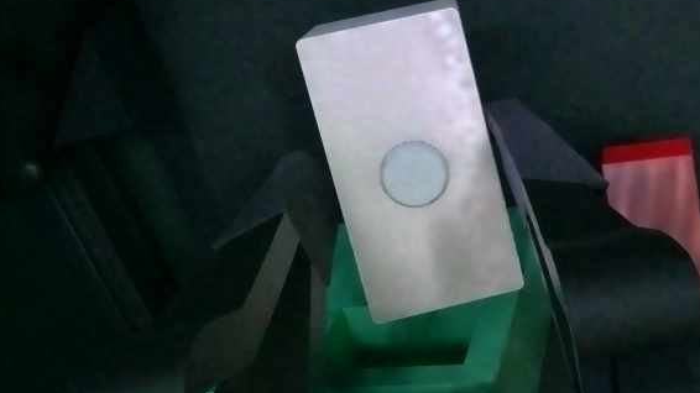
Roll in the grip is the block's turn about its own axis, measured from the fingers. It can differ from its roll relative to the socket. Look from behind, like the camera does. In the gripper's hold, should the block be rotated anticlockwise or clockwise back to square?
It should be rotated clockwise by 2 degrees.
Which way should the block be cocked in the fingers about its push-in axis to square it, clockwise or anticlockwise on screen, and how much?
clockwise, 2°
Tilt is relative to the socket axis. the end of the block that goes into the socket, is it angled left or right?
left
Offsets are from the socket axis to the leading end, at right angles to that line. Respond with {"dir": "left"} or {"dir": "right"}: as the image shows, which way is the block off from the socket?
{"dir": "right"}
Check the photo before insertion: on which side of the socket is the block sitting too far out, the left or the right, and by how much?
The right, 16 mm
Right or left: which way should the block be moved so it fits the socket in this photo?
left
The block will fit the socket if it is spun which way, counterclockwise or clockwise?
clockwise
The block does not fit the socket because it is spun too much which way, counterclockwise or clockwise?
counterclockwise
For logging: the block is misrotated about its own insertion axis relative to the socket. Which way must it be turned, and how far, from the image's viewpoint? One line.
clockwise 16 degrees
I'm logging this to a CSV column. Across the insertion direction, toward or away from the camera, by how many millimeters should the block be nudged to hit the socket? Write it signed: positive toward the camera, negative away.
-5
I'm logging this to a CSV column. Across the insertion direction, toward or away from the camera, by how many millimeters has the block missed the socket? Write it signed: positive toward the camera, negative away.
5
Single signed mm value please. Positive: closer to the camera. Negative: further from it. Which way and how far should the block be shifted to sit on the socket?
-5
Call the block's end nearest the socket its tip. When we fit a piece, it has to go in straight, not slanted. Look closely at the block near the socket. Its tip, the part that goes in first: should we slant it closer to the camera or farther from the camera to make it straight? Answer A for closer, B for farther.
B
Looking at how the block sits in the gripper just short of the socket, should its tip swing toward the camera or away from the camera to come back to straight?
Its tip should swing 4° away from the camera.
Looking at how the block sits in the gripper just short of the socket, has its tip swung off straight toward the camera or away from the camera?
Its tip has swung 4° toward the camera.
